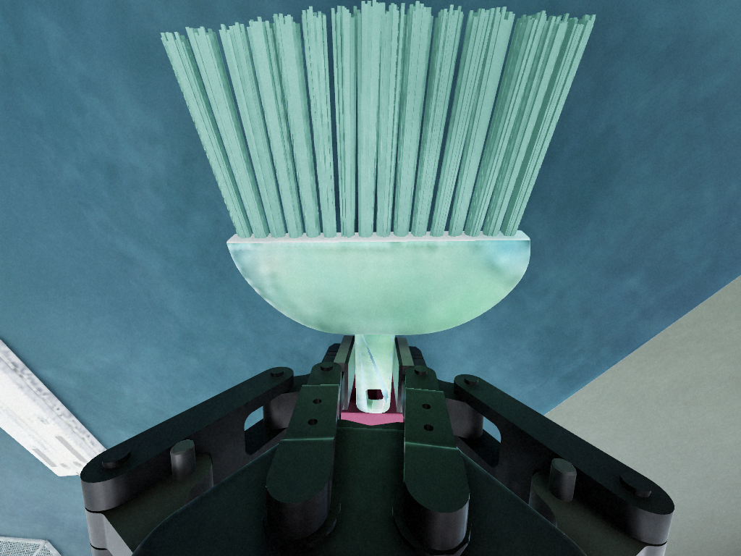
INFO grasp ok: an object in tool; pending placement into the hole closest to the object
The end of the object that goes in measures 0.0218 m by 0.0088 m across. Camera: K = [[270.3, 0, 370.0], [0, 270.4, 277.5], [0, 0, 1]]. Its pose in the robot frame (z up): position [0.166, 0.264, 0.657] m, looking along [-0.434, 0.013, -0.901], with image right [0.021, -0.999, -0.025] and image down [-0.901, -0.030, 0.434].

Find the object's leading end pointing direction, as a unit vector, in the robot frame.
[-0.99, -0.01, -0.14]
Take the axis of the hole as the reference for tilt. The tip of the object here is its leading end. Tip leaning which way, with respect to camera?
Away from the camera.
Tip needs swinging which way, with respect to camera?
Toward the camera.
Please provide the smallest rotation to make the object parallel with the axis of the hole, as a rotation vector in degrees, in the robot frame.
[0, 8, 0]
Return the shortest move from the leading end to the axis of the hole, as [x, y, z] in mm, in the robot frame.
[0.0, 10.8, -11.7]
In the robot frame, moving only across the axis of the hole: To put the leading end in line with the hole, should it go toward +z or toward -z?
-z
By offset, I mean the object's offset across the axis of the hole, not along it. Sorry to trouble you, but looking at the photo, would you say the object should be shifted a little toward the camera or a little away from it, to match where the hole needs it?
away
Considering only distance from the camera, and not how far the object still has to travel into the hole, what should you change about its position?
Move it farther from the camera
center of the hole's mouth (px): [358, 394]
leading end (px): [373, 407]
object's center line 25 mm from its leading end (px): [374, 385]
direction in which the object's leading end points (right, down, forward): [-0.01, 0.83, 0.55]
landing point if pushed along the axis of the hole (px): [373, 408]
